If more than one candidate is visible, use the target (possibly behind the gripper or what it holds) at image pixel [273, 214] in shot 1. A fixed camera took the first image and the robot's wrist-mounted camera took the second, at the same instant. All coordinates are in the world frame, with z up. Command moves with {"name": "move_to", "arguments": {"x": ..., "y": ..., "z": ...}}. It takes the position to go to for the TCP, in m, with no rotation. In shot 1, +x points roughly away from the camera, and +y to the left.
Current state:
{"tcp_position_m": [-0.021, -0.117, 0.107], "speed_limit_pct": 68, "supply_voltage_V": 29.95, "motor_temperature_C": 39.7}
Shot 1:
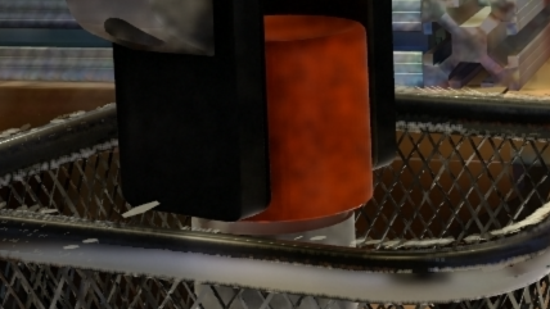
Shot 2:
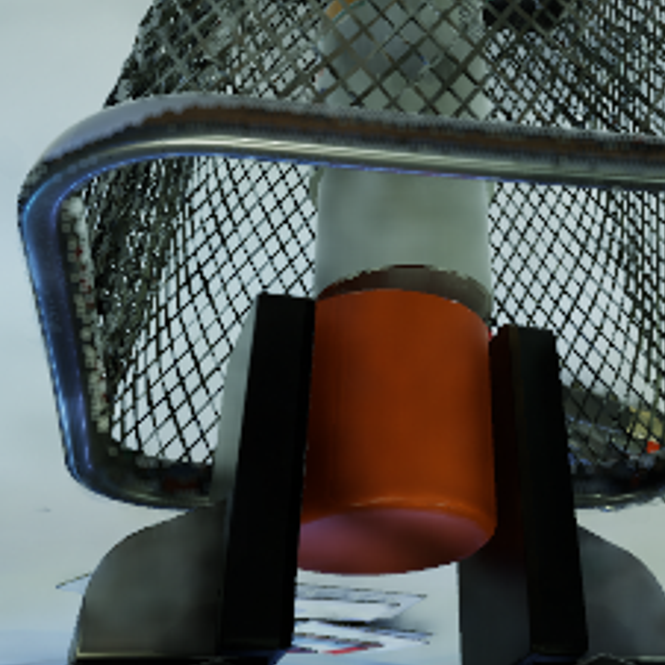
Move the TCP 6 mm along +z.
{"name": "move_to", "arguments": {"x": -0.021, "y": -0.117, "z": 0.113}}
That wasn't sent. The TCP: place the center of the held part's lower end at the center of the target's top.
{"name": "move_to", "arguments": {"x": -0.018, "y": -0.116, "z": 0.104}}
